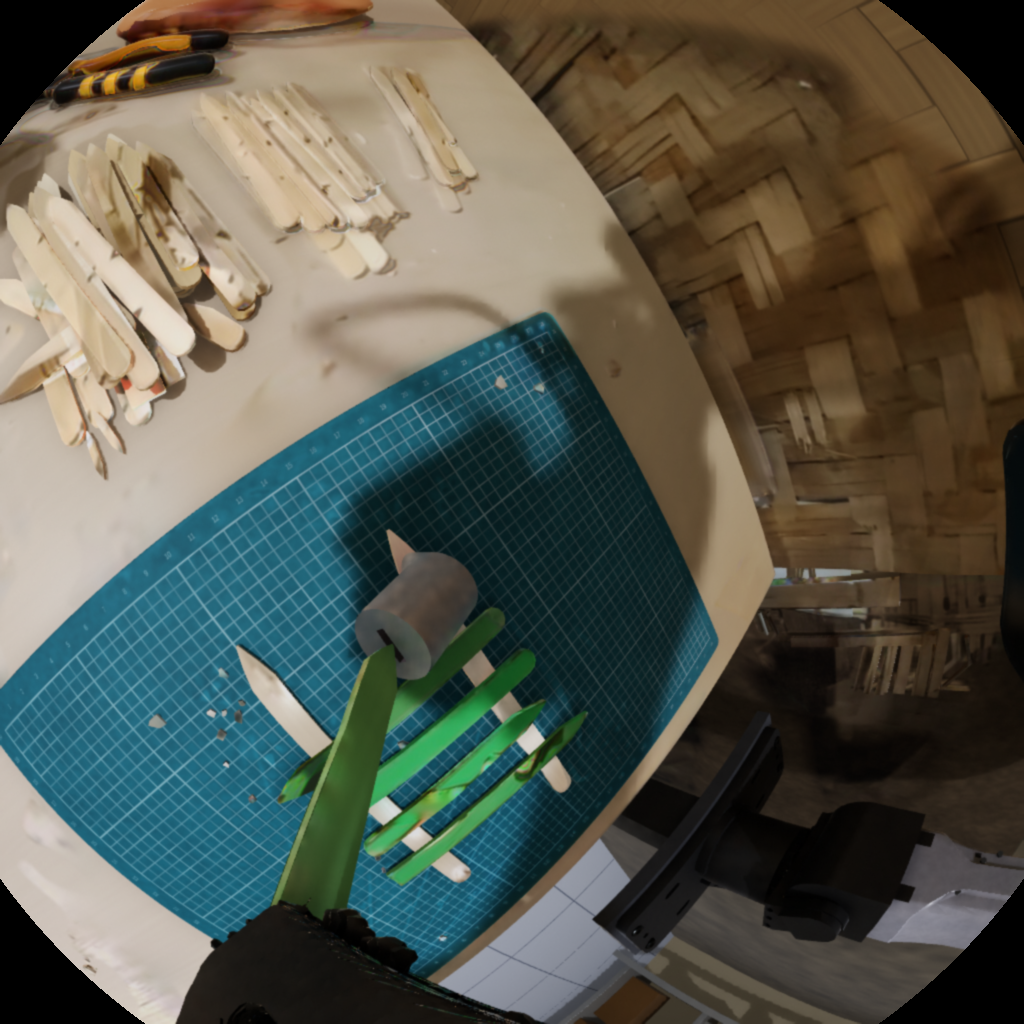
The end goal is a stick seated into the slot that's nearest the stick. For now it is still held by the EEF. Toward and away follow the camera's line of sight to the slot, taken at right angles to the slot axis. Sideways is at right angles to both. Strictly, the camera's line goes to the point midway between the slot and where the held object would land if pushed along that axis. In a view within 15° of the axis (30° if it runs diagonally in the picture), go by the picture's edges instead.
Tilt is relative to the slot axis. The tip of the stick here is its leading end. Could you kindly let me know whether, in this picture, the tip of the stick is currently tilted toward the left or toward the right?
The tip is tilted toward the left.

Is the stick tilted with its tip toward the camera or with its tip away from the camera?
It's tilted 25.3° with its tip away from the camera.

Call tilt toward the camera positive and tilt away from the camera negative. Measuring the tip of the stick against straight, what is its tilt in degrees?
-25.3°
